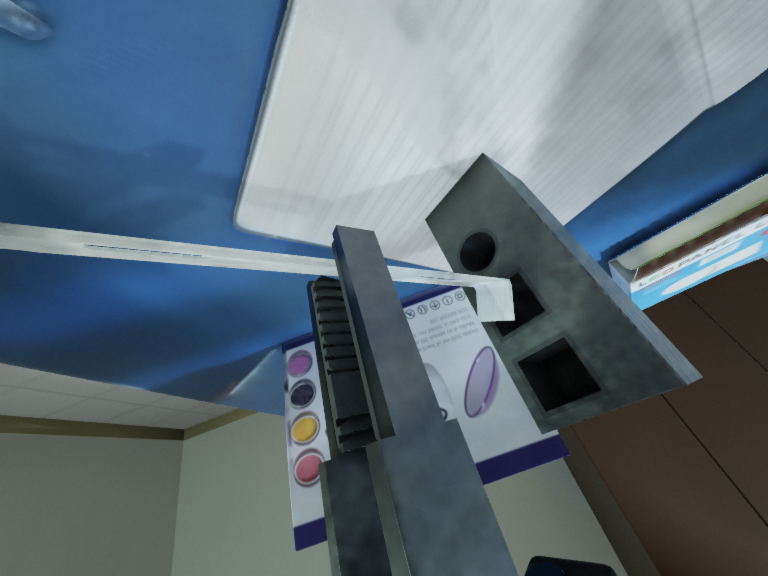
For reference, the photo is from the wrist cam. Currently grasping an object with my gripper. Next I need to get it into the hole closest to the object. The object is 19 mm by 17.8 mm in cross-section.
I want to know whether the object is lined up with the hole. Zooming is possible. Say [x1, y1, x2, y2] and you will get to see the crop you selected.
[340, 220, 570, 450]
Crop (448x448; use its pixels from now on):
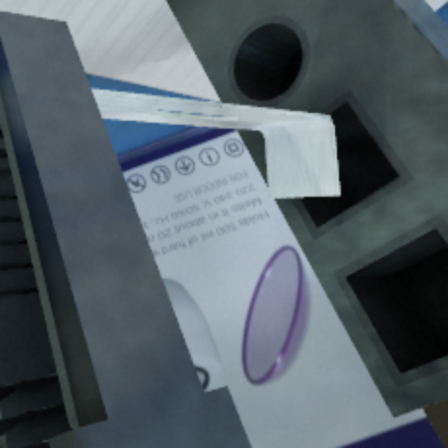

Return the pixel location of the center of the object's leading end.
[300, 159]

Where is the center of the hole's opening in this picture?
[331, 165]

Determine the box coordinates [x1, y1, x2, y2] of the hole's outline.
[275, 101, 399, 228]

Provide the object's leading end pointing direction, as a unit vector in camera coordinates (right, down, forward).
[0.86, 0.05, 0.52]

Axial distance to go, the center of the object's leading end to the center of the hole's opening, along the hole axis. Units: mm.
12.8 mm

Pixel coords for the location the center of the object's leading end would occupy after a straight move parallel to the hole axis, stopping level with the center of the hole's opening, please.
[329, 164]

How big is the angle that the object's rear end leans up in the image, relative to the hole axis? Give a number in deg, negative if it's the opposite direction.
-5.3

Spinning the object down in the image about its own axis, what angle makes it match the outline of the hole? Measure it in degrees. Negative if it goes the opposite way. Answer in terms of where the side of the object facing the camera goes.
-30.0

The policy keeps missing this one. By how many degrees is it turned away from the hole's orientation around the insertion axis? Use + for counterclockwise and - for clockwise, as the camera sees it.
-30.0°

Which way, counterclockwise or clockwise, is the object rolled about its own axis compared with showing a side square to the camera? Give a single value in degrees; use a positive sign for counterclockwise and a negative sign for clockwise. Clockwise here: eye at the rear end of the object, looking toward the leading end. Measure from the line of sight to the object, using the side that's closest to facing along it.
7.5

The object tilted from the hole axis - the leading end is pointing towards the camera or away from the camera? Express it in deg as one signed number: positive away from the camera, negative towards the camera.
-5.8

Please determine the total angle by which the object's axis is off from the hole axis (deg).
7.9

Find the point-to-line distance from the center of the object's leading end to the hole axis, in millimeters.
0.8
